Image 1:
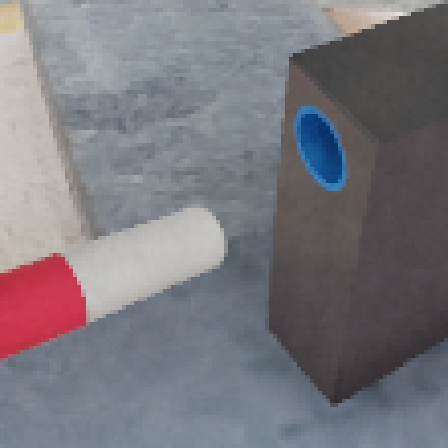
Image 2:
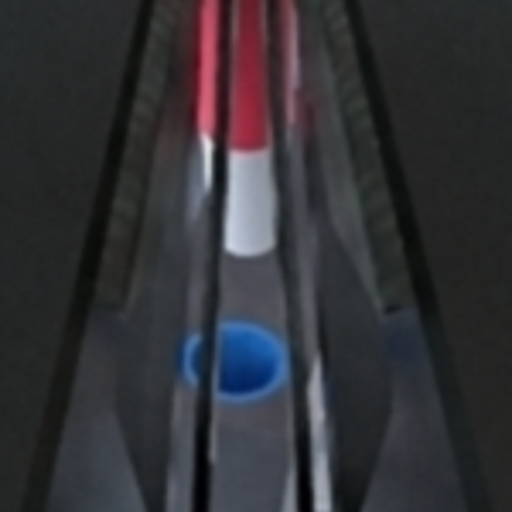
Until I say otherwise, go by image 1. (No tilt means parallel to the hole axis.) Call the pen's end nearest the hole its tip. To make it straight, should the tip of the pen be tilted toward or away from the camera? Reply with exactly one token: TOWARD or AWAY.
TOWARD

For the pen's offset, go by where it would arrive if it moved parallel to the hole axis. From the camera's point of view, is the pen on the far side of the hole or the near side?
The far side

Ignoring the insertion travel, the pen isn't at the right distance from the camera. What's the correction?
Bring it closer to the camera.

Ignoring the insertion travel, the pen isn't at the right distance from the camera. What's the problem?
It's too far from the camera.

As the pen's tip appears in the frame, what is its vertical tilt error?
Tip tilted down

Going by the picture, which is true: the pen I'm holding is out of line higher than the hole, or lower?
lower

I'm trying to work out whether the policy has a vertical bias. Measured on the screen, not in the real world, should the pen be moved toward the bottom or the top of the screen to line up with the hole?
Top
